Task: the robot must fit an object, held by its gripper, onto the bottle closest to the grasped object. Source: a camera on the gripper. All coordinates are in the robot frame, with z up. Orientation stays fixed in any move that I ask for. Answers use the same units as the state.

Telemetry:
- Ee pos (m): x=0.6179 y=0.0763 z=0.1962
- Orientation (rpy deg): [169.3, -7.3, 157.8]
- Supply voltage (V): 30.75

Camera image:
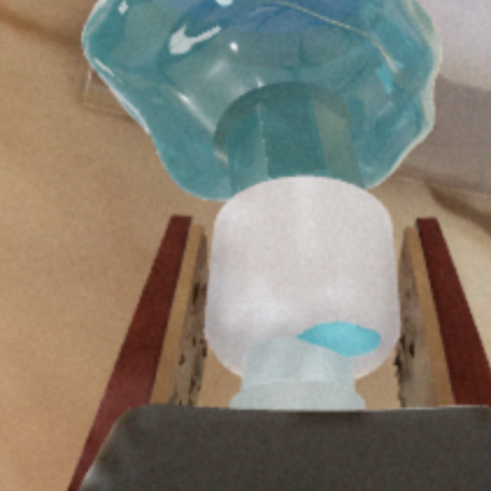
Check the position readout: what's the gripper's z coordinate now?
0.1962 m
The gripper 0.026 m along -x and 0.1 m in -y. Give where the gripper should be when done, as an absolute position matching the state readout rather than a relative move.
x=0.5919 y=-0.0237 z=0.1962
